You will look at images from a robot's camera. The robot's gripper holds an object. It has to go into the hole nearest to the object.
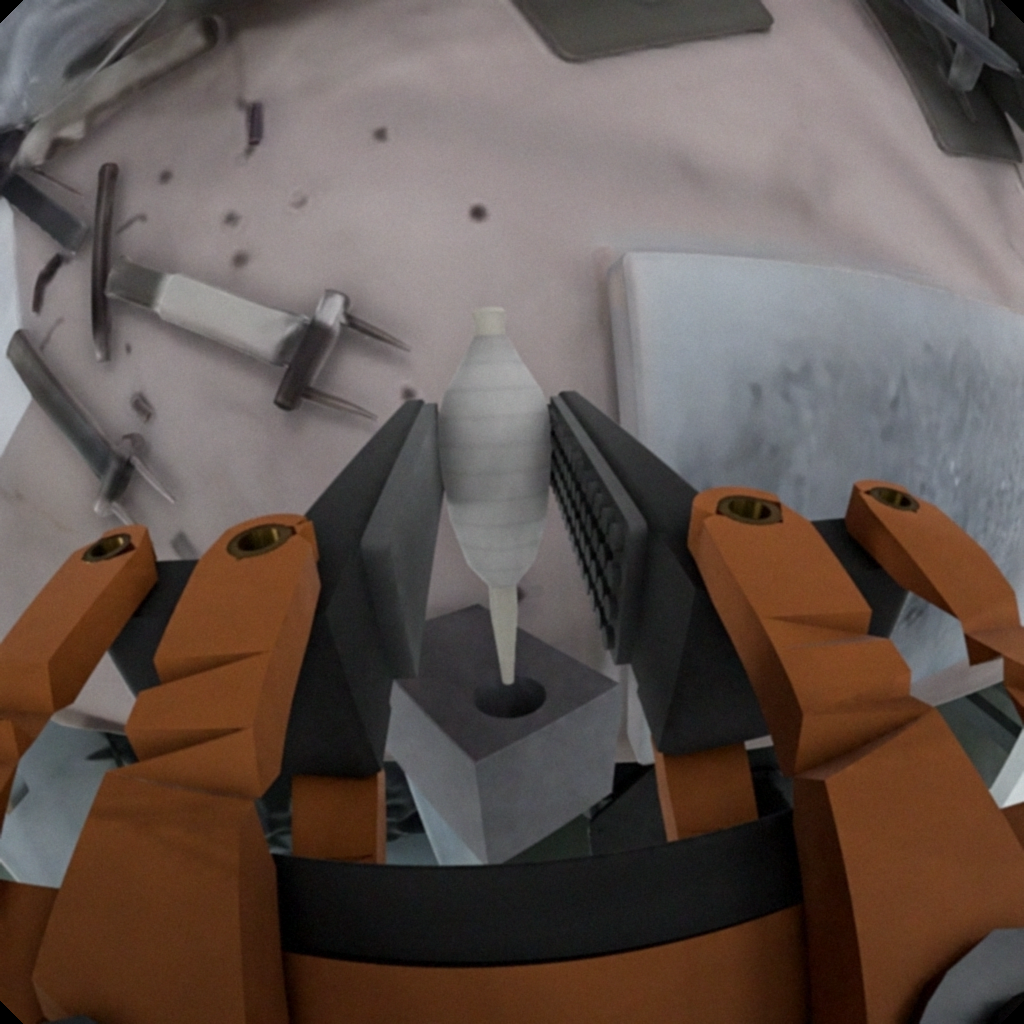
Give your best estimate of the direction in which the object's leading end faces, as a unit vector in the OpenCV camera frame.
[0.04, 0.97, 0.25]
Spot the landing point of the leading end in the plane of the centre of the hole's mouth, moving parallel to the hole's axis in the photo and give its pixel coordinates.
(509, 702)
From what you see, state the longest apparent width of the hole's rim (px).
74
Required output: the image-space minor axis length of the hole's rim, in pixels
43
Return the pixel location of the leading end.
(508, 681)
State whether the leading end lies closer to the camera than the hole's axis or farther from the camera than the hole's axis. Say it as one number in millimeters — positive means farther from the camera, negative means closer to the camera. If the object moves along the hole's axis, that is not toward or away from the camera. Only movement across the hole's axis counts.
-3.0
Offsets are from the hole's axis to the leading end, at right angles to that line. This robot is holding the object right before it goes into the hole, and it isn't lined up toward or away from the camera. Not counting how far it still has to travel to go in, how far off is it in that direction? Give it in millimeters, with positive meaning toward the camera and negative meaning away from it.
+3.0 mm
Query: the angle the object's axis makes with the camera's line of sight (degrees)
56
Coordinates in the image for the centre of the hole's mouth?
(509, 695)
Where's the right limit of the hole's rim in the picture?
(546, 693)
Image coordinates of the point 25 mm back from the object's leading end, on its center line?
(503, 594)
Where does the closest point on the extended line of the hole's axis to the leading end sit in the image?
(508, 675)
